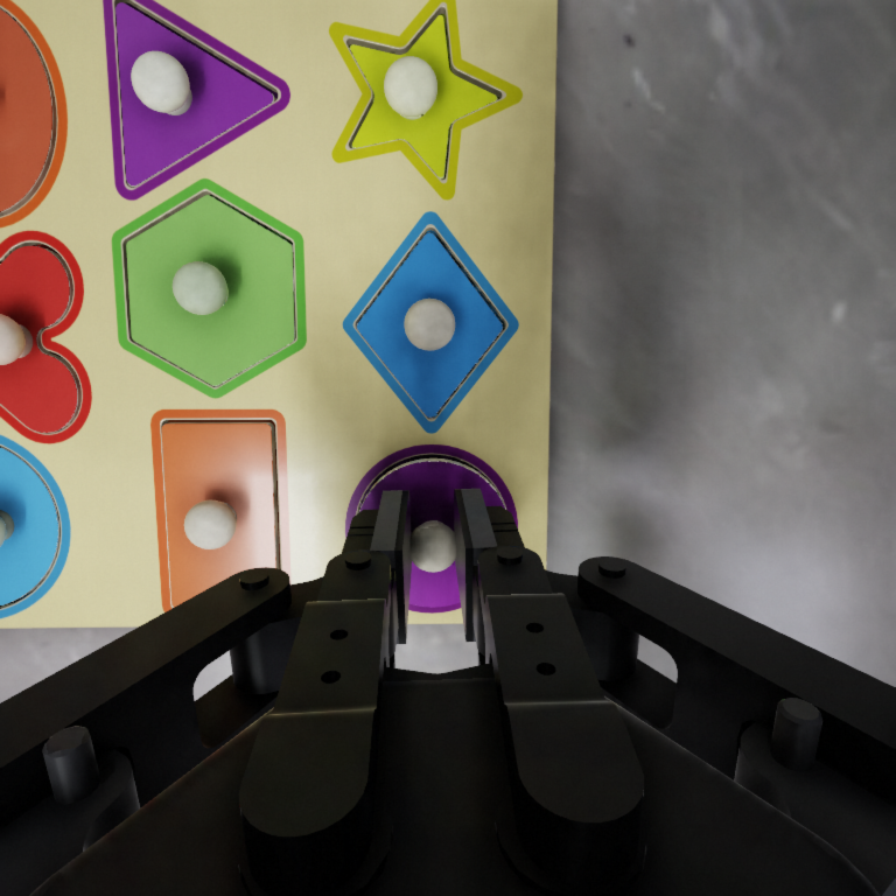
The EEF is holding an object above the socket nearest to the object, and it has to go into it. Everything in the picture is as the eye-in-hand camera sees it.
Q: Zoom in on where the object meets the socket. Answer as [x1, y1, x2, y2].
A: [270, 380, 570, 680]
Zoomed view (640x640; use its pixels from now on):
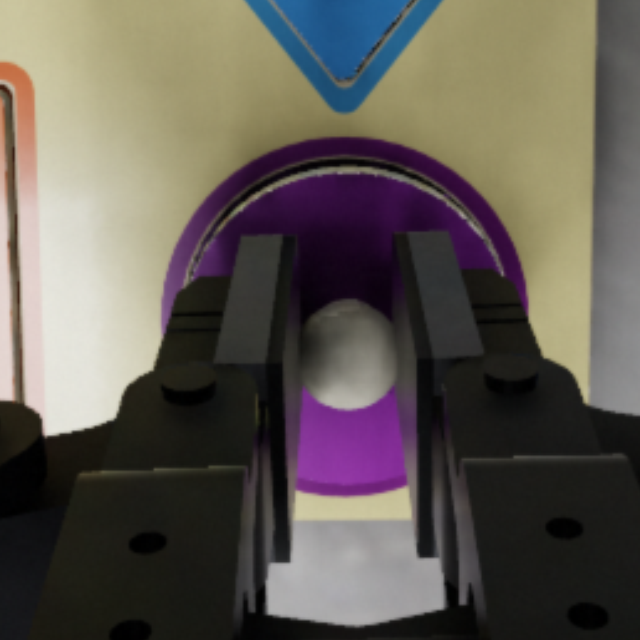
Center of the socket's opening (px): (345, 319)
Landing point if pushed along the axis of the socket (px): (348, 317)
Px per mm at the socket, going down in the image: 7.3
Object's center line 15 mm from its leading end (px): (348, 368)

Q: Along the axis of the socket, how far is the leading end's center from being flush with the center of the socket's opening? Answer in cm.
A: Can't tell exactly when looking along the axis: roughly 0 to 0.9 cm. A side view would help.
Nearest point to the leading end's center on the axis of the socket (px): (345, 326)
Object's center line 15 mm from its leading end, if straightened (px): (347, 357)
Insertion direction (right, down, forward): [-0.02, -0.12, 0.99]
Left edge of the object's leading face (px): (185, 325)
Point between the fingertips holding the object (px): (347, 331)

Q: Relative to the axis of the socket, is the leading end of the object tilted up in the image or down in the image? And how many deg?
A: Up, 5°

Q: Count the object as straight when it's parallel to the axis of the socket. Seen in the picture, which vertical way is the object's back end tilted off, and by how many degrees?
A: Down, 5°
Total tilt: 5°
